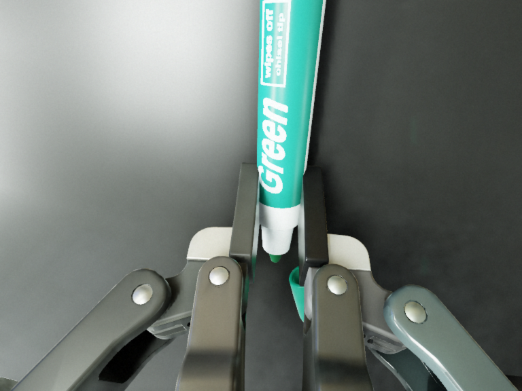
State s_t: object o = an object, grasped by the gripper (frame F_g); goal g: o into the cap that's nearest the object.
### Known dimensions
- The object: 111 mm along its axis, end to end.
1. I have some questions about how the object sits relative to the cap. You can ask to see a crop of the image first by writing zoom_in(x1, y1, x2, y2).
zoom_in(180, 130, 350, 300)
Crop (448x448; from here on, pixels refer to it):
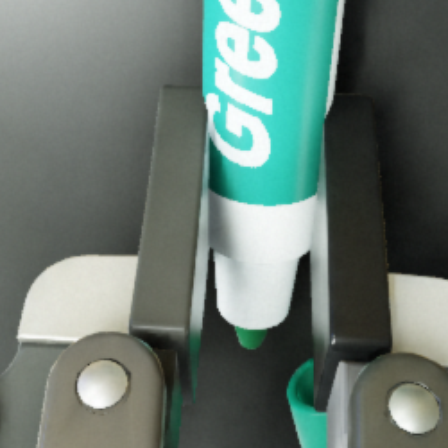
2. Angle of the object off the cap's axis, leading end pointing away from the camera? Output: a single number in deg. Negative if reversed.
9
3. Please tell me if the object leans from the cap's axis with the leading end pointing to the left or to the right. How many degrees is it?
22 degrees left
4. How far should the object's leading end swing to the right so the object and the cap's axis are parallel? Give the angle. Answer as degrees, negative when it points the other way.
22
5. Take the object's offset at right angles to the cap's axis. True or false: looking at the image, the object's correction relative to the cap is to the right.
True
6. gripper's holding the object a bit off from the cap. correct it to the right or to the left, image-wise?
to the right
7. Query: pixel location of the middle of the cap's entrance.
(332, 379)
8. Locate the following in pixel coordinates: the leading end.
(250, 343)
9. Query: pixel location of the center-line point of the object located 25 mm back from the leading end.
(259, 209)
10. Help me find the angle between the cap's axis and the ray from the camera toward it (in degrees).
52
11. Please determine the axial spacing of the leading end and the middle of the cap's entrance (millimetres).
13
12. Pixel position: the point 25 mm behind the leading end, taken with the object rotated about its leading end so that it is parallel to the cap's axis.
(192, 213)
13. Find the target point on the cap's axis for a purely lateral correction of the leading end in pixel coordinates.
(307, 319)
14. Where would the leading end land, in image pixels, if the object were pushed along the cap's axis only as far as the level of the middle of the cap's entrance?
(277, 403)
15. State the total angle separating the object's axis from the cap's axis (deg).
24
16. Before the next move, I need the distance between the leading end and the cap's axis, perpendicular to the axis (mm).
10
